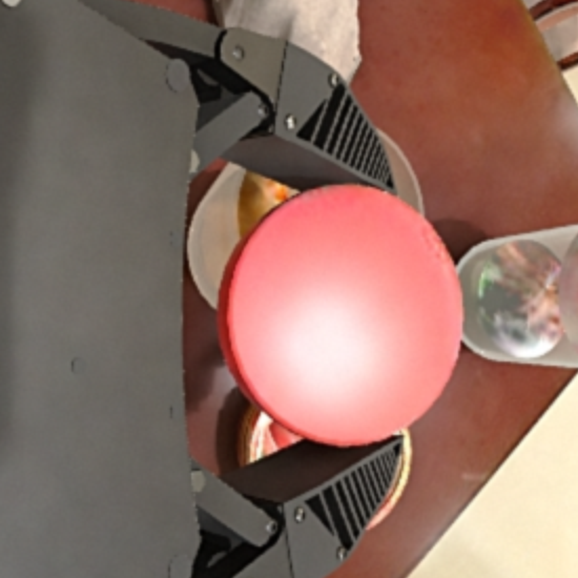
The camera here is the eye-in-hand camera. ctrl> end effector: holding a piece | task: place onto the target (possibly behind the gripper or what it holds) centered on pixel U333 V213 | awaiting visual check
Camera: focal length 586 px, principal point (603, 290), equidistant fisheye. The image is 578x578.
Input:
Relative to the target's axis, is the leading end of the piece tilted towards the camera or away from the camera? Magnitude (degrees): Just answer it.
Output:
0 degrees

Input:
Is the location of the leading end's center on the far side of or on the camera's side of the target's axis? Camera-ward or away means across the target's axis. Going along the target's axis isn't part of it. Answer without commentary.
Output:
Camera's side

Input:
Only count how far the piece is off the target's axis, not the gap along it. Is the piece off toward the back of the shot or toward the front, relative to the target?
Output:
Toward the front
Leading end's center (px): (335, 314)
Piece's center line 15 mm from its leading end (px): (354, 314)
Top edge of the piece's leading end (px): (310, 193)
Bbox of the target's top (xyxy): [232, 112, 423, 319]
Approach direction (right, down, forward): [-0.72, 0.04, 0.69]
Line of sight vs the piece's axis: 20 degrees
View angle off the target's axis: 22 degrees
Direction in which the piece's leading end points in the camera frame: [-0.72, 0.03, 0.69]
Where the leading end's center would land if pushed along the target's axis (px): (330, 314)
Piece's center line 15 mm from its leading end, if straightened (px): (354, 314)
